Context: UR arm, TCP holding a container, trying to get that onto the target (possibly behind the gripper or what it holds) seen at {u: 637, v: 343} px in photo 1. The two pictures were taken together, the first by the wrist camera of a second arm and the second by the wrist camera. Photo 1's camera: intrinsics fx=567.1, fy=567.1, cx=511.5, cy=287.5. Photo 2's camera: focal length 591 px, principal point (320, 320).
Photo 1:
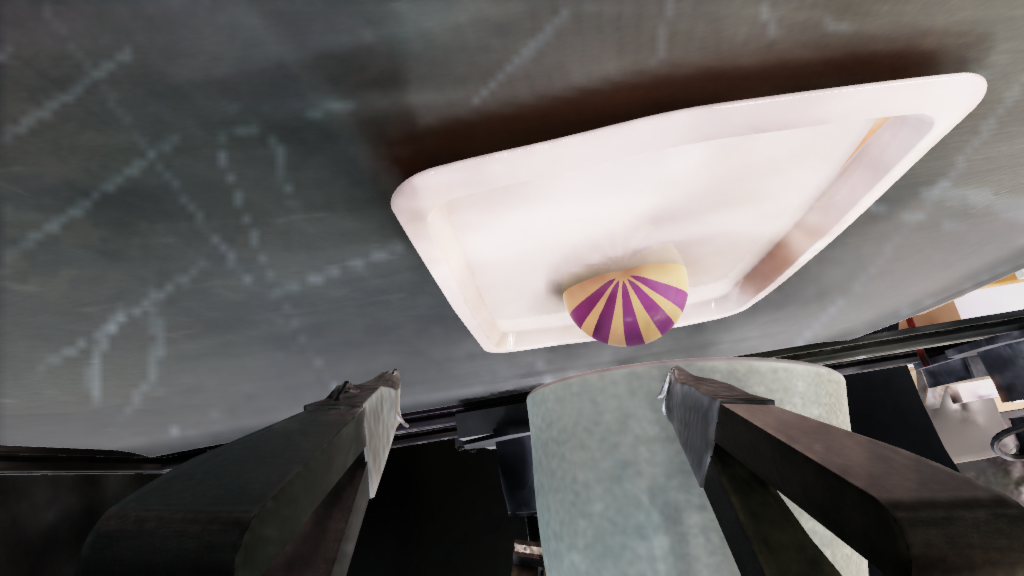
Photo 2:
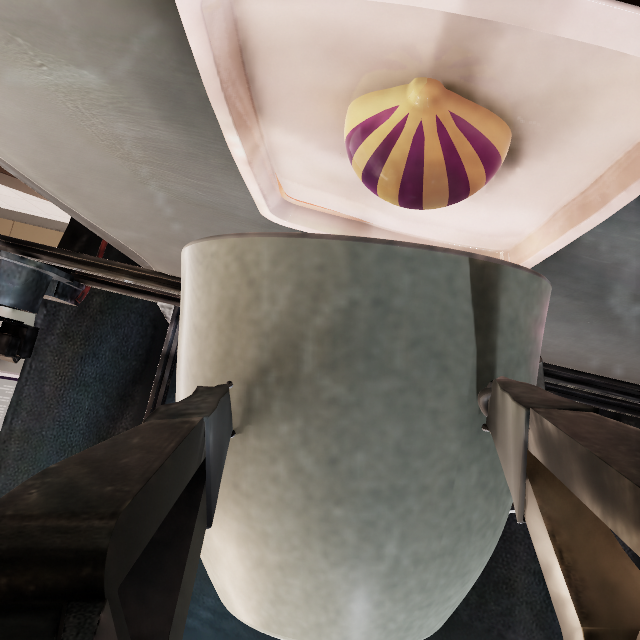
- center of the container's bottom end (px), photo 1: (676, 392)
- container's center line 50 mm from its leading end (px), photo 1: (691, 522)
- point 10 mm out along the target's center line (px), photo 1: (642, 365)
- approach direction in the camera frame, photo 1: [-0.15, -0.94, 0.31]
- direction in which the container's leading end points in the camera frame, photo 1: [-0.01, -0.93, 0.37]
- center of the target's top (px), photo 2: (408, 202)
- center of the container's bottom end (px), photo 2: (362, 272)
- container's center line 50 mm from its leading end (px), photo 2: (348, 415)
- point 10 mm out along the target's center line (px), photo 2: (401, 230)
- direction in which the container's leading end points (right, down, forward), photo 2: [0.10, -0.99, 0.07]
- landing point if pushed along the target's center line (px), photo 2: (378, 205)
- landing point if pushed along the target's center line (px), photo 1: (662, 335)
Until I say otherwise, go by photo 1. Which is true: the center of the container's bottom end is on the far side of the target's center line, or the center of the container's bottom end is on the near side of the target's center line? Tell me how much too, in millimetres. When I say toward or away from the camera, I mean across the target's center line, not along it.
near side, 7.2 mm
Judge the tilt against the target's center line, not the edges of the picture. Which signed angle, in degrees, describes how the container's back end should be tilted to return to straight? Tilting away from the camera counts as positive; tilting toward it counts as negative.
+5°
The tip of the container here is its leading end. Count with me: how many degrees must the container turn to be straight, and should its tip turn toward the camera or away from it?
5 degrees, toward the camera.
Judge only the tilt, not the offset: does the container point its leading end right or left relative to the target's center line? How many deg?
right, 7°
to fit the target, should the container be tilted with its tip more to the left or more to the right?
left
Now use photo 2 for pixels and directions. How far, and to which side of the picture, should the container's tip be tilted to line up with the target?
8° to the right
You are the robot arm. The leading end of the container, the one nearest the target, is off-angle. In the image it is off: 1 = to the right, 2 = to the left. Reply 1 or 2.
2
